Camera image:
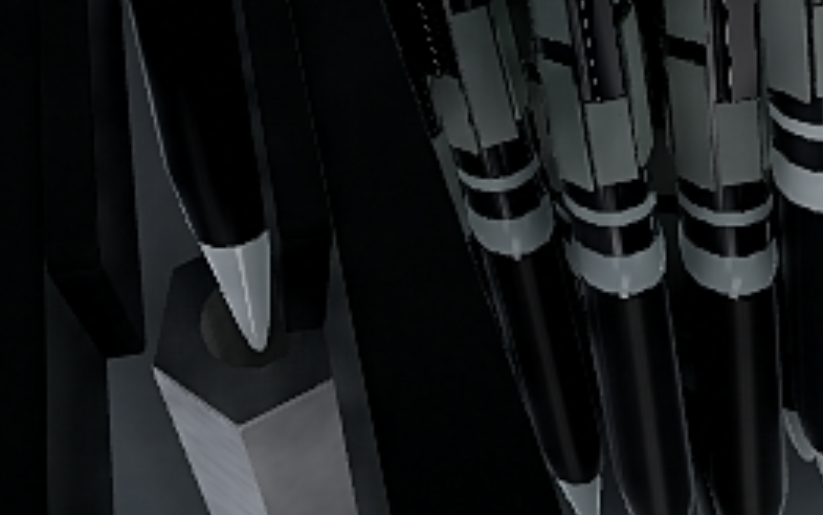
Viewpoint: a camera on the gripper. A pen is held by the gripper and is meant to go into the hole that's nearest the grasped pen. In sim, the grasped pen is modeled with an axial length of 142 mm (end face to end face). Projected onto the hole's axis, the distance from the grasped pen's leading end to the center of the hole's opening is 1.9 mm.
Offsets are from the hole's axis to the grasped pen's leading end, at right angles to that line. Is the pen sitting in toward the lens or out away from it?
in
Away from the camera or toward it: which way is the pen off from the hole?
toward
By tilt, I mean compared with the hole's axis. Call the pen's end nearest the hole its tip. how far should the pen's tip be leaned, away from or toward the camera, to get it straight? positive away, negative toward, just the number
+20.1°
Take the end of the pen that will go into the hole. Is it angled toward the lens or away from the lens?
Toward the lens
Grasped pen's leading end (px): [259, 345]
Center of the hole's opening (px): [252, 317]
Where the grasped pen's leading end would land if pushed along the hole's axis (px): [262, 355]
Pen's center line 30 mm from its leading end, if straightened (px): [207, 160]
